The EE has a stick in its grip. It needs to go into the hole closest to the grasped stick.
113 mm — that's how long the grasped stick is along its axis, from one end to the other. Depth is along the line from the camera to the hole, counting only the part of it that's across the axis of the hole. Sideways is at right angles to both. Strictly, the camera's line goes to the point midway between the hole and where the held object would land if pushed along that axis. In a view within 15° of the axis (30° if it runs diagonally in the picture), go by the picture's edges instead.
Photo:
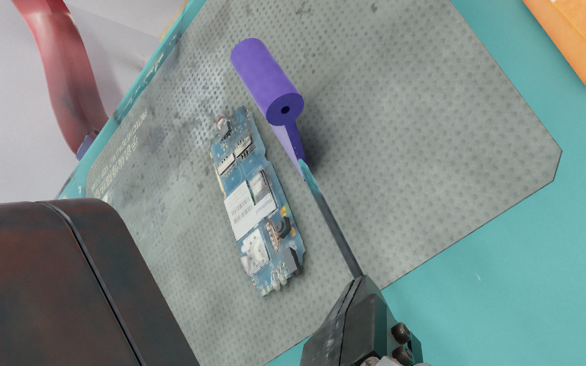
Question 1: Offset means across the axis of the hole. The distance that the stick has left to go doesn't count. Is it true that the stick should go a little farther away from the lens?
No
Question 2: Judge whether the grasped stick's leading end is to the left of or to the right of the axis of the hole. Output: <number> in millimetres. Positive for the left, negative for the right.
6.8
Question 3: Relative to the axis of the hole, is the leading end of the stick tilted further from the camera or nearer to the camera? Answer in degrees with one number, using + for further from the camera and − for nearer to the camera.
4
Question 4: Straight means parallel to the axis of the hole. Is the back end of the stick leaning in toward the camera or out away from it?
toward
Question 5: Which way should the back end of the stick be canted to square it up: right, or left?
It should be canted right.
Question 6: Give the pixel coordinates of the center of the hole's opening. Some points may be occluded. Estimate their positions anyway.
(285, 110)
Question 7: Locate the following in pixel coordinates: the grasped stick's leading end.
(300, 160)
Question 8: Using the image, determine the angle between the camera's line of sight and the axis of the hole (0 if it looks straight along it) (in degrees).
49°
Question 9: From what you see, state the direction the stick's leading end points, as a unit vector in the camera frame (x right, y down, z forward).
[-0.34, -0.72, 0.61]
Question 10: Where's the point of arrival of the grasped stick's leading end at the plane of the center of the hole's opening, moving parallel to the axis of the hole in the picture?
(274, 120)
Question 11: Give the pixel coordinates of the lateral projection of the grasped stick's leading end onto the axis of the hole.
(312, 149)
